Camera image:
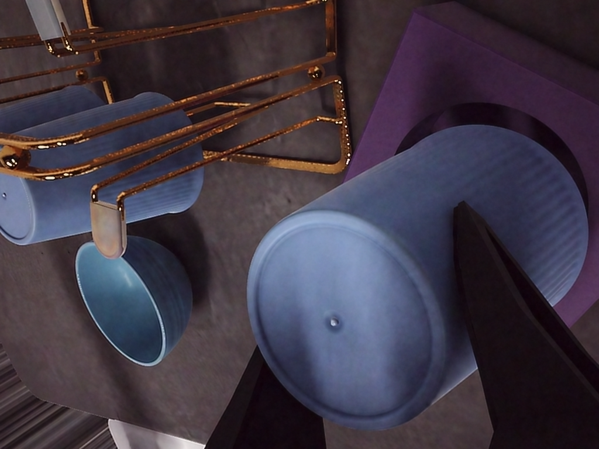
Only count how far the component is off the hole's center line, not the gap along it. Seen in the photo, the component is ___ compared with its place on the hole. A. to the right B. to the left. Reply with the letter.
A
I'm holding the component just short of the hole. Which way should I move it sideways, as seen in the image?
Left.
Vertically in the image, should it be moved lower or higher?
Higher
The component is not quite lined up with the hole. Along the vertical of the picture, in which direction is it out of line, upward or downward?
Downward
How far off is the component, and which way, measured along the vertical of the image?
4.4 mm toward the bottom
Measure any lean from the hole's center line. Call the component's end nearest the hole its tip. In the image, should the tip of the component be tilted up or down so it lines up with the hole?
up
